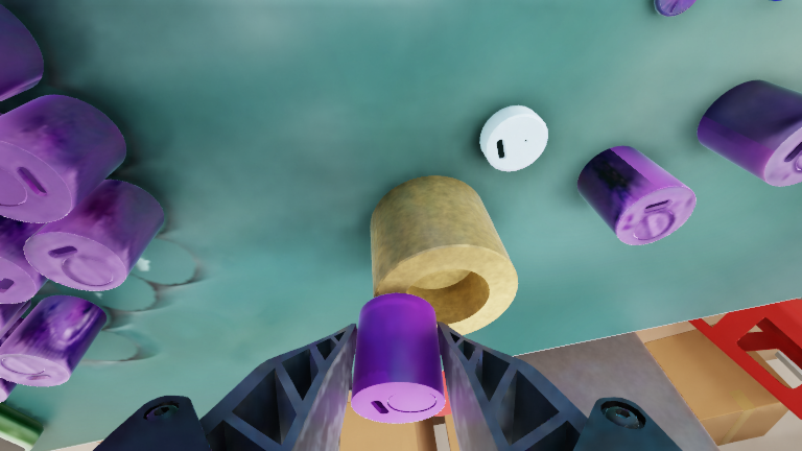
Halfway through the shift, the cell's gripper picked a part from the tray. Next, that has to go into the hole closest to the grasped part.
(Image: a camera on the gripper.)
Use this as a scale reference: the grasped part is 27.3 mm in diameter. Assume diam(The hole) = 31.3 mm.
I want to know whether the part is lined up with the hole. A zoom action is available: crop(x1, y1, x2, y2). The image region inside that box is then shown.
crop(240, 161, 530, 451)
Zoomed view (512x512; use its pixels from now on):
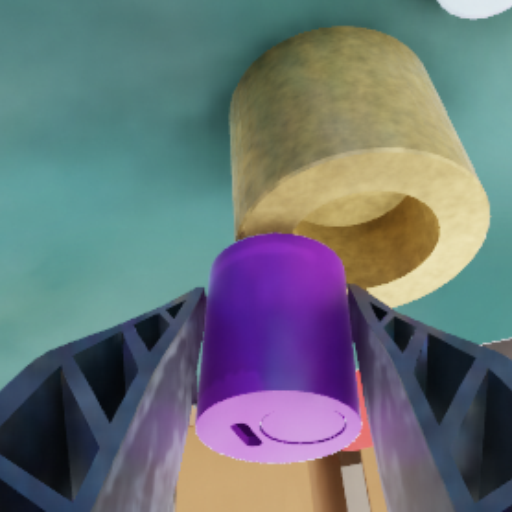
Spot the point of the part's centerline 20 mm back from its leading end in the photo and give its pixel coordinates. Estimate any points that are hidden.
[278, 371]
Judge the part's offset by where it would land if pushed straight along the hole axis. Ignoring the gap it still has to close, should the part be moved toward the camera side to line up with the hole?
Yes
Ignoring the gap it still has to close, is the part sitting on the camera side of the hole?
No
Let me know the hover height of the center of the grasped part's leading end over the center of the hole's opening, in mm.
2.8
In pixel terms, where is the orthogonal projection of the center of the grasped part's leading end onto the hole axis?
[366, 255]
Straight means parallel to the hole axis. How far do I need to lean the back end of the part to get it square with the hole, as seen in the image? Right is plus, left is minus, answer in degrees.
5°
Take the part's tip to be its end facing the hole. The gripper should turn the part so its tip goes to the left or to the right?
So the tip goes to the left.
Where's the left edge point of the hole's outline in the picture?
[287, 257]
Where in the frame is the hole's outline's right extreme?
[440, 231]
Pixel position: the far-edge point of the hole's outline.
[368, 288]
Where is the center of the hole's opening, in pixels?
[363, 244]
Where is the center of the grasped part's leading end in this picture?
[277, 275]
